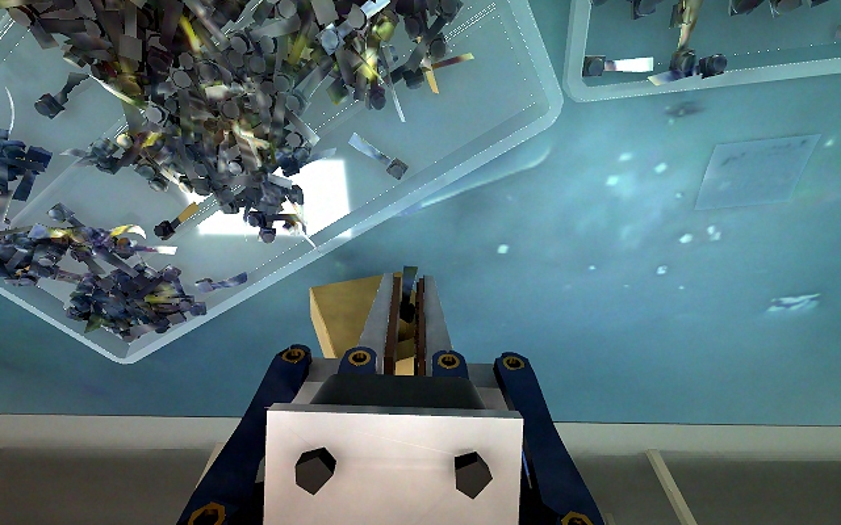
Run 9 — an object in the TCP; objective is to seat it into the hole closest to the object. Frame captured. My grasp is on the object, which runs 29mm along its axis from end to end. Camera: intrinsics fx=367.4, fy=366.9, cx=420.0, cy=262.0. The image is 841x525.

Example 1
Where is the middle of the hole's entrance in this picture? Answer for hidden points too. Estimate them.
(400, 330)
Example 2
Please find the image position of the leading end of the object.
(406, 317)
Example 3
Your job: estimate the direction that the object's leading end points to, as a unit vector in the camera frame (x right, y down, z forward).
[-0.15, 0.84, 0.52]
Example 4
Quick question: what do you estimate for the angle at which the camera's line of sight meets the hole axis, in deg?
45.0 degrees
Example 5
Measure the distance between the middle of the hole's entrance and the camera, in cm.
17.7 cm
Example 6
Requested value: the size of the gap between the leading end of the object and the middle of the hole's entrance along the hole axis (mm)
9.5 mm
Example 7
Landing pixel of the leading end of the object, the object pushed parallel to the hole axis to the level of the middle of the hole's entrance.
(404, 332)
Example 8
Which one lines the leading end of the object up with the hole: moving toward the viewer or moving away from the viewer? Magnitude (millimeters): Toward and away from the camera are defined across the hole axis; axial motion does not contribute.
away, 0.9 mm
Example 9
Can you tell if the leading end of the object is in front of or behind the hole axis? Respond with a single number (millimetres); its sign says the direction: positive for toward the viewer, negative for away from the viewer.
0.9
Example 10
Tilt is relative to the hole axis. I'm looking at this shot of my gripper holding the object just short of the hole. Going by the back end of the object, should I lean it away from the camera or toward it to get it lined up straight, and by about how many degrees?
Toward the camera, 3.1°
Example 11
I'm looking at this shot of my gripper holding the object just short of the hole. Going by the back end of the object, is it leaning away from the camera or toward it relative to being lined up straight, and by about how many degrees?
Away from the camera, 3.1°
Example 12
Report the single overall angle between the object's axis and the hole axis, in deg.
3.2 degrees
